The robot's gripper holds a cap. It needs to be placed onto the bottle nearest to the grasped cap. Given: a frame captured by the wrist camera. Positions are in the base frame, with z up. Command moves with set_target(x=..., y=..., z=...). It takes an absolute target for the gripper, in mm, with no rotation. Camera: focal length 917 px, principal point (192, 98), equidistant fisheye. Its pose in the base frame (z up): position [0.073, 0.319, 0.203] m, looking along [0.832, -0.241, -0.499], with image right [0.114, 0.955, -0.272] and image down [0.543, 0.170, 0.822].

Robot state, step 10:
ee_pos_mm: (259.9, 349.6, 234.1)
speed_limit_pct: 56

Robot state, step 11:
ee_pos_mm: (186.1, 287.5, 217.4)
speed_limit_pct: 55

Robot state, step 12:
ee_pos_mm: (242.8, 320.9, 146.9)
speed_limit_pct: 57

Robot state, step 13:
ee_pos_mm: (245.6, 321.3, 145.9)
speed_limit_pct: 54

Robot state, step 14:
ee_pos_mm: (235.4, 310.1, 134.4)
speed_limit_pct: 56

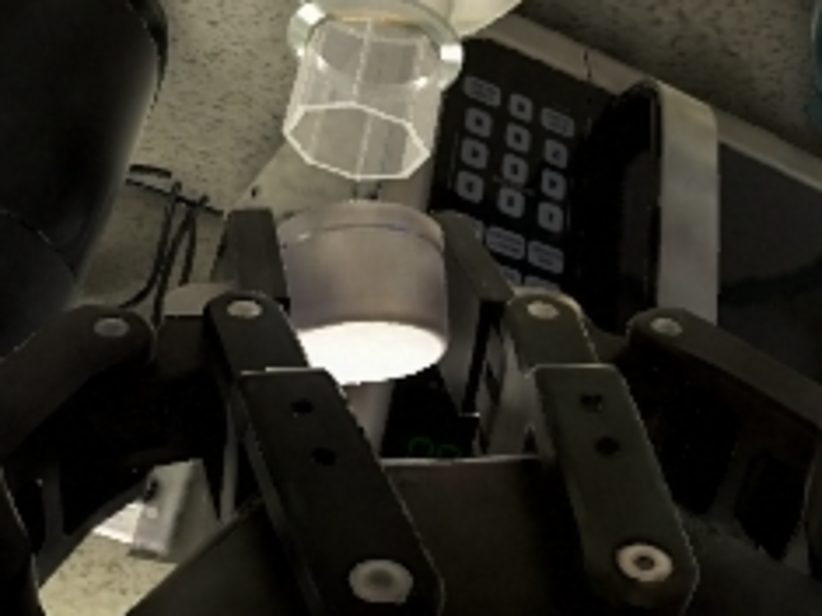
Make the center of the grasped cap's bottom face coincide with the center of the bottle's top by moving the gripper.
set_target(x=222.5, y=307.1, z=121.8)
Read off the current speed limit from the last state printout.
56%
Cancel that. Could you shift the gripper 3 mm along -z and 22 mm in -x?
set_target(x=213.4, y=310.1, z=131.4)
